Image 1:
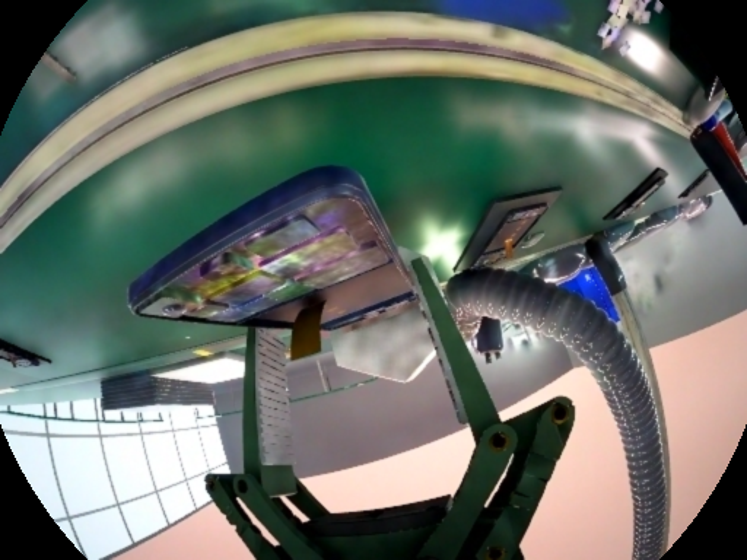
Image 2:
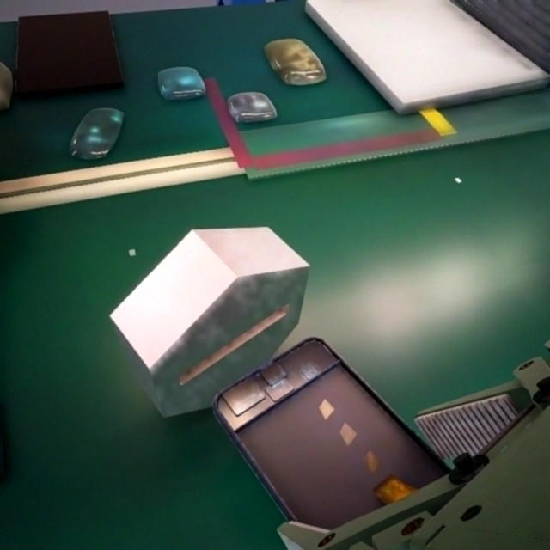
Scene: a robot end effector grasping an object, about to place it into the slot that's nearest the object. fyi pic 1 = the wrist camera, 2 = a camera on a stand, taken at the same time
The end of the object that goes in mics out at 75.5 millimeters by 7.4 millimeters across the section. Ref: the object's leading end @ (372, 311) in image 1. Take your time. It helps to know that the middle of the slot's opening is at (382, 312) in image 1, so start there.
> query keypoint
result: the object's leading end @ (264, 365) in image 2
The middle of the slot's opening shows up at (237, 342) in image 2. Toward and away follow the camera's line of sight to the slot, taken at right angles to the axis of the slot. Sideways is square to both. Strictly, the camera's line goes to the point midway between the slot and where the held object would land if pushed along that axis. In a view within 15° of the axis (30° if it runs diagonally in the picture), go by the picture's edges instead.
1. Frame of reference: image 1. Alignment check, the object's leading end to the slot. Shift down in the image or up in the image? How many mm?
up, 2.9 mm

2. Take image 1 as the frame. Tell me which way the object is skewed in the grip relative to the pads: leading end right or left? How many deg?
0°

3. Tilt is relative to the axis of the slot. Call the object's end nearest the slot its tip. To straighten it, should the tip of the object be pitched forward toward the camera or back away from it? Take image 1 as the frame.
The tip should be pitched forward toward the camera.

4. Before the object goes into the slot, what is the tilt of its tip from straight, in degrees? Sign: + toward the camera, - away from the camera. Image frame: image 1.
-8°
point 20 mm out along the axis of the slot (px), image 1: (374, 308)
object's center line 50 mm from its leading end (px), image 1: (353, 305)
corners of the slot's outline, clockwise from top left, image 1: (339, 322), (424, 289), (428, 301), (342, 334)
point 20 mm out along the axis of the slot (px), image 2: (259, 367)
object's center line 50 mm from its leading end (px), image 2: (321, 434)
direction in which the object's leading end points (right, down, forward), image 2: [-0.59, -0.58, 0.56]
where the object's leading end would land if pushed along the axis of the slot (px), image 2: (240, 338)
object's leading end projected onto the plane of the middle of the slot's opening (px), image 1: (380, 315)

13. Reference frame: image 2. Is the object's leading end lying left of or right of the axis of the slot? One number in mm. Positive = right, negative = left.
2.6

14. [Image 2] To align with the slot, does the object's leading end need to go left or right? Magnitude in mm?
left, 2.6 mm
